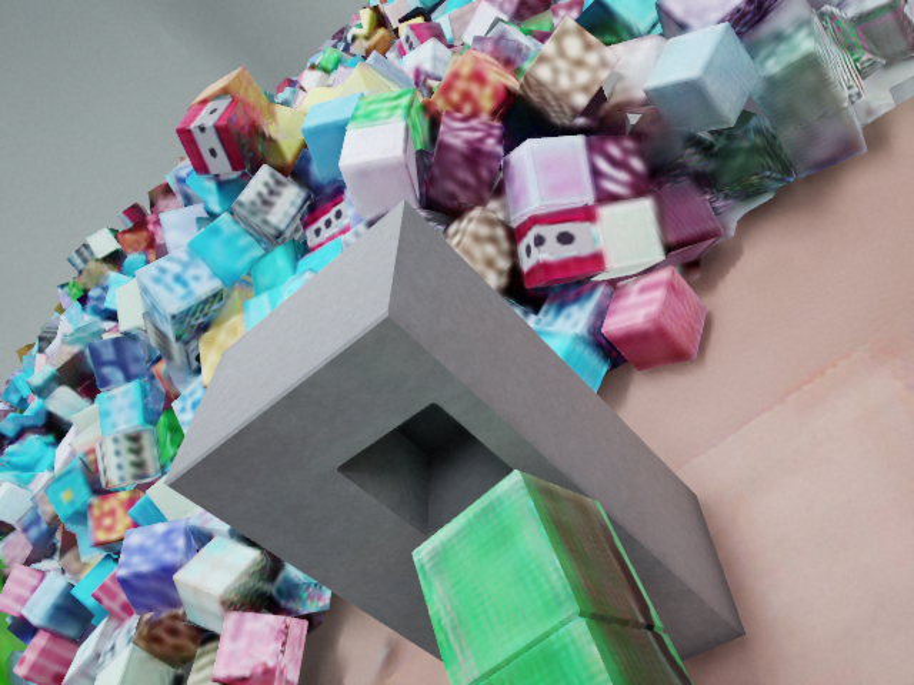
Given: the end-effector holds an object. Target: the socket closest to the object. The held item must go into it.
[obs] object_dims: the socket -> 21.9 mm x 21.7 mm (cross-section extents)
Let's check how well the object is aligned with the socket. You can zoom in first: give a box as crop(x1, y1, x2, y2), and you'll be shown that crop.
crop(210, 145, 750, 685)
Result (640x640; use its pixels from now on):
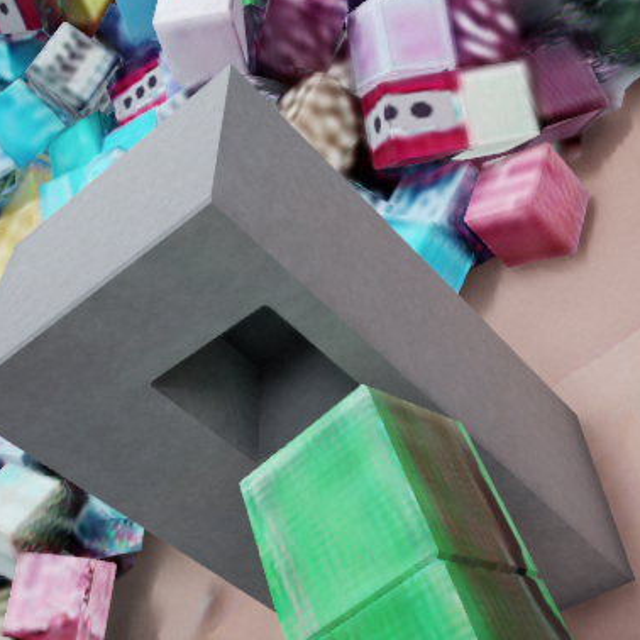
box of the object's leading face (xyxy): [236, 380, 462, 507]
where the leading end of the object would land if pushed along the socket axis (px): (346, 354)
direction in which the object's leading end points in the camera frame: [-0.29, -0.68, 0.67]
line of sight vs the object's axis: 63 deg
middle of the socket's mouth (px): (260, 389)
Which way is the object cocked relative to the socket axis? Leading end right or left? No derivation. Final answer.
left
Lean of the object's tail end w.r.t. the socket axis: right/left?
right
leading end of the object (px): (352, 450)
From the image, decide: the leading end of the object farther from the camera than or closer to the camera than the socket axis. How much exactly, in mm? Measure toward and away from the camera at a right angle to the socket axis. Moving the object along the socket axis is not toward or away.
6.5 mm closer
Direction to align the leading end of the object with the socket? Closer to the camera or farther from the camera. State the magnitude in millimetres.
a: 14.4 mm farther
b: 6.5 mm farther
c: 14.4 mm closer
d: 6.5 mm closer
b
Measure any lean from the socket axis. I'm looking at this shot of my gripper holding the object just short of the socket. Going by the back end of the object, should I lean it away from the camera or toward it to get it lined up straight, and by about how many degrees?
Toward the camera, 11°
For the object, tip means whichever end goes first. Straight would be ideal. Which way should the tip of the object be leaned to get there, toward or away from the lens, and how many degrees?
Away from the lens, 11°
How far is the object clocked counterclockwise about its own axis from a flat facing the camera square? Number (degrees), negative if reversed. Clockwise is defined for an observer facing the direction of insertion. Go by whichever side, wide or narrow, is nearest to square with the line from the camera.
30
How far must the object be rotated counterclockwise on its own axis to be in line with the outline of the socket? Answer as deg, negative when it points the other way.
-4
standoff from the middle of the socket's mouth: 16.5 mm
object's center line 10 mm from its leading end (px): (383, 527)
